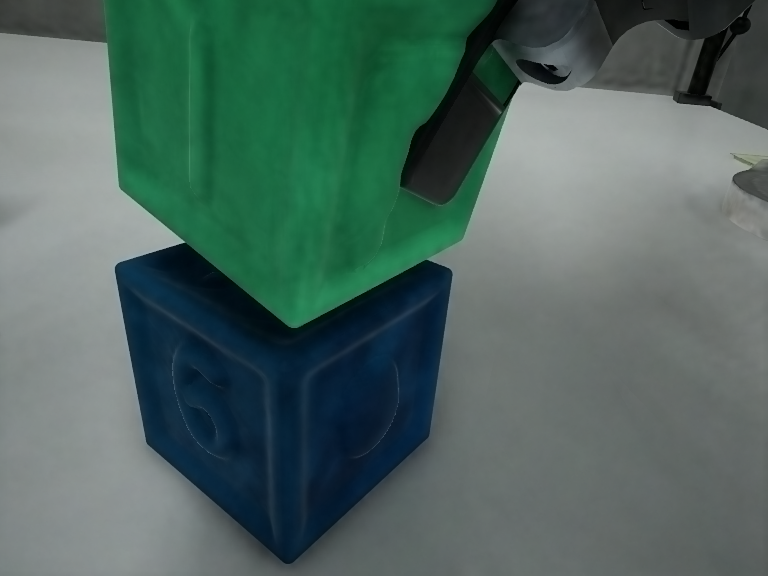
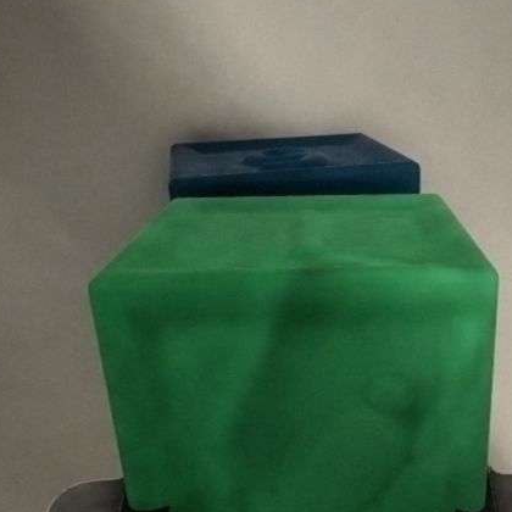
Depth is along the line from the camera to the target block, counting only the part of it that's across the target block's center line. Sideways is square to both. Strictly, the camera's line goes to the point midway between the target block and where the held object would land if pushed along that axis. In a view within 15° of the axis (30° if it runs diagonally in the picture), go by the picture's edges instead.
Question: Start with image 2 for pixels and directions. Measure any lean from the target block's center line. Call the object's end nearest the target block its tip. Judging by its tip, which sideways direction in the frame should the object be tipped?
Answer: Left
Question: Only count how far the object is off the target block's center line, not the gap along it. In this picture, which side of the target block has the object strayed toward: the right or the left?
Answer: It has strayed toward the left.
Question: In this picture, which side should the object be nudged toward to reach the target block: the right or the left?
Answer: It should be nudged toward the right.
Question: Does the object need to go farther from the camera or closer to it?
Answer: Closer to the camera, by 2 mm.
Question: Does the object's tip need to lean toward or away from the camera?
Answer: It needs to lean toward the camera.
